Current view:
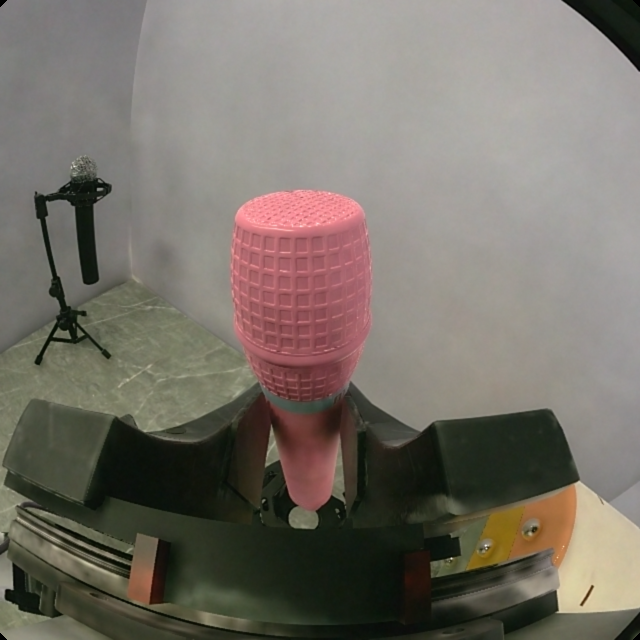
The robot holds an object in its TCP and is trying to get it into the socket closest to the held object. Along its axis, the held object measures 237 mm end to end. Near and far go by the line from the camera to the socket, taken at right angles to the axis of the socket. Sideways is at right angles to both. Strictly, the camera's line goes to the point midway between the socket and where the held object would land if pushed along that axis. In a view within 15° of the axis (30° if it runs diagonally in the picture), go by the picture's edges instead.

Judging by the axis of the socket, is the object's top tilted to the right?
no

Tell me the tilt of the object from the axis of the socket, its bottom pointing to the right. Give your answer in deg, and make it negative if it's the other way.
10.0

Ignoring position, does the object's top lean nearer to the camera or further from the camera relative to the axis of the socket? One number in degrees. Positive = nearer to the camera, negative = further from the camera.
6.6

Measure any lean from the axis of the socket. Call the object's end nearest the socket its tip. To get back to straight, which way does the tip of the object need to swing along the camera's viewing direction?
Toward the camera
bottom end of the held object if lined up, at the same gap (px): [309, 510]
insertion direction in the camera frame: [-0.22, 0.77, 0.61]
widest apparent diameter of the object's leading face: 20 px
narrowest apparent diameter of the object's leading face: 18 px
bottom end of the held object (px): [310, 502]

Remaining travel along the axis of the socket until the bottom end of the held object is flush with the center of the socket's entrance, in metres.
Unclear at this size: roughly 0.014 to 0.045 m. A closer look would help.

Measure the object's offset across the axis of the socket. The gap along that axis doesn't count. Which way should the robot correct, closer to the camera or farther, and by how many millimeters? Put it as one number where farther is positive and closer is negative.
-7 mm

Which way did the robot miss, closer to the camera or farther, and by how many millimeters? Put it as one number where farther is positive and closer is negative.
+7 mm
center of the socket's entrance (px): [303, 518]
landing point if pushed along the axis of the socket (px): [305, 511]
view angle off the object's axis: 17.3°
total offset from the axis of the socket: 0.007 m
